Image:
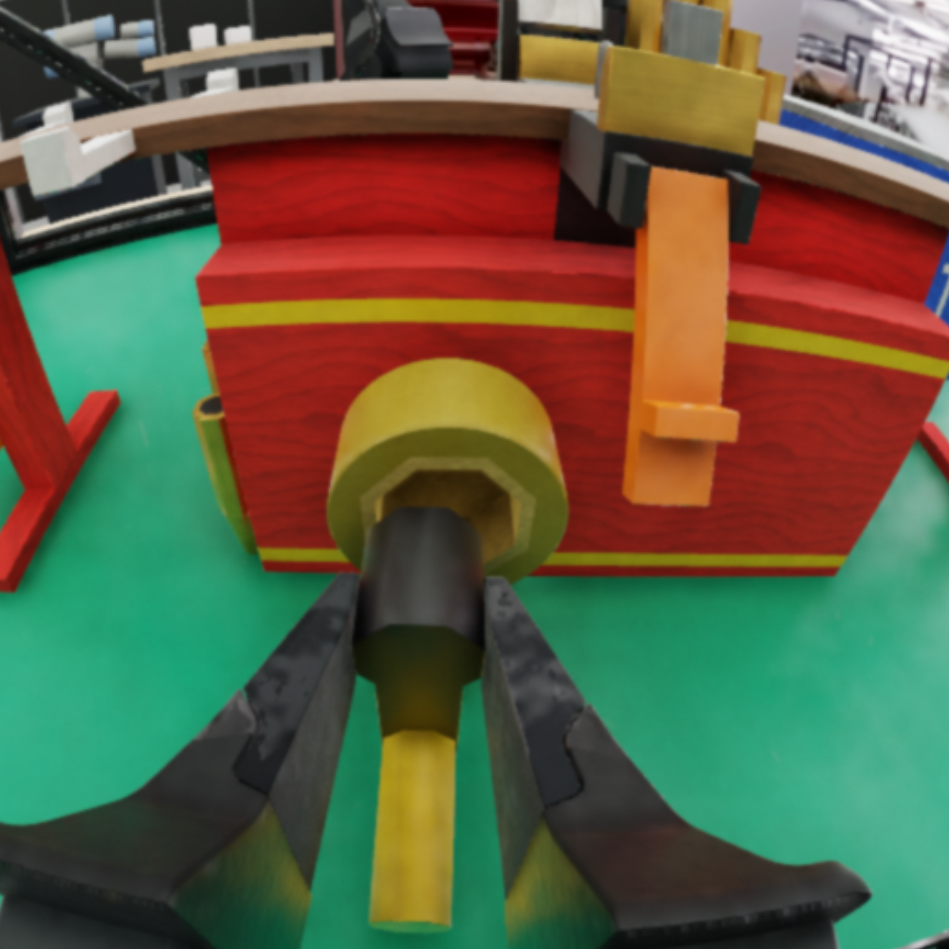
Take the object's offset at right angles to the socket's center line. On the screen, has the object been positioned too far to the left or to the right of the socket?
It has been positioned too far to the left.

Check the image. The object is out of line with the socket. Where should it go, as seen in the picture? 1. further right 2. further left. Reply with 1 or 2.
1

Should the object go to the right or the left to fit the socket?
It should go to the right.

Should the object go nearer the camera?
Yes

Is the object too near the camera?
No
